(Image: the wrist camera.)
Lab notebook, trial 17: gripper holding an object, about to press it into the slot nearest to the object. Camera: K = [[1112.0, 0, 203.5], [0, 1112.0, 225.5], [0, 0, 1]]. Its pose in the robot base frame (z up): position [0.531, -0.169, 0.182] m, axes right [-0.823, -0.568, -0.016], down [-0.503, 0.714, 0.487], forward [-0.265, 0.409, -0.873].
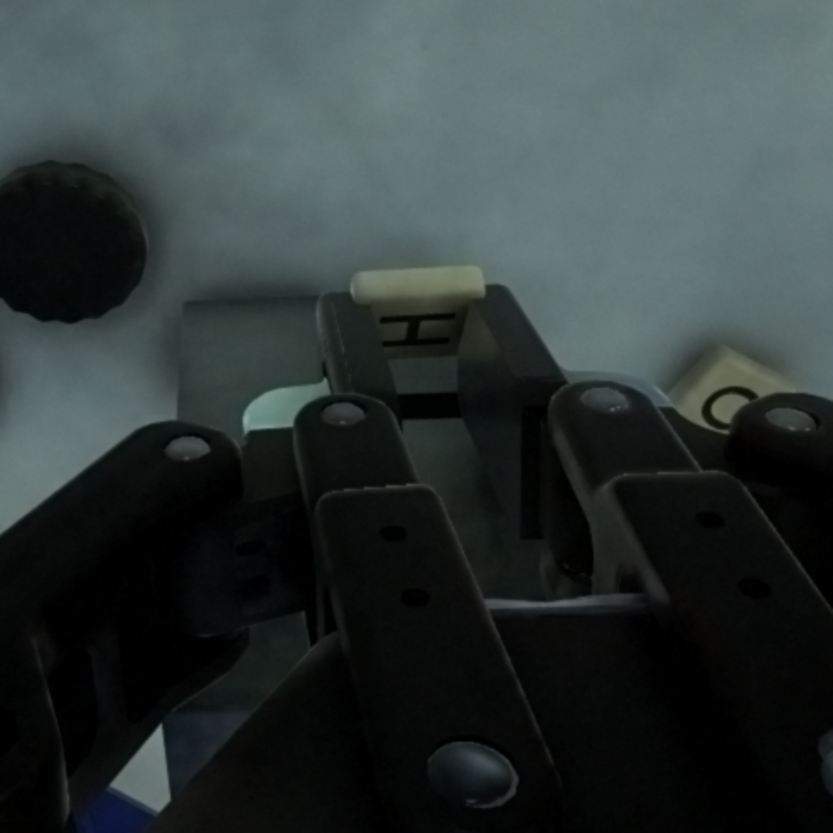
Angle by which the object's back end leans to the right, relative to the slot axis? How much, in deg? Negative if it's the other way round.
5
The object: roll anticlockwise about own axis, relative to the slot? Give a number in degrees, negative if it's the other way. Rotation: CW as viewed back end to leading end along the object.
2
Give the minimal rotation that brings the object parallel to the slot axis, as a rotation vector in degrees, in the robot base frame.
[19, 15, 1]
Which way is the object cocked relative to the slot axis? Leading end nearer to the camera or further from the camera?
further
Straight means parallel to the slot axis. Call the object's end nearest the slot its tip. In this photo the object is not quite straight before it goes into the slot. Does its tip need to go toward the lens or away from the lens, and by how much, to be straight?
Toward the lens, 24°
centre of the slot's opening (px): [406, 406]
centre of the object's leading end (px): [406, 348]
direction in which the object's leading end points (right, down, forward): [0.04, 0.60, 0.80]
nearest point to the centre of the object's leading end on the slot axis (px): [408, 347]
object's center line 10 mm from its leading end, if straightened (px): [408, 295]
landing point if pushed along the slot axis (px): [404, 407]
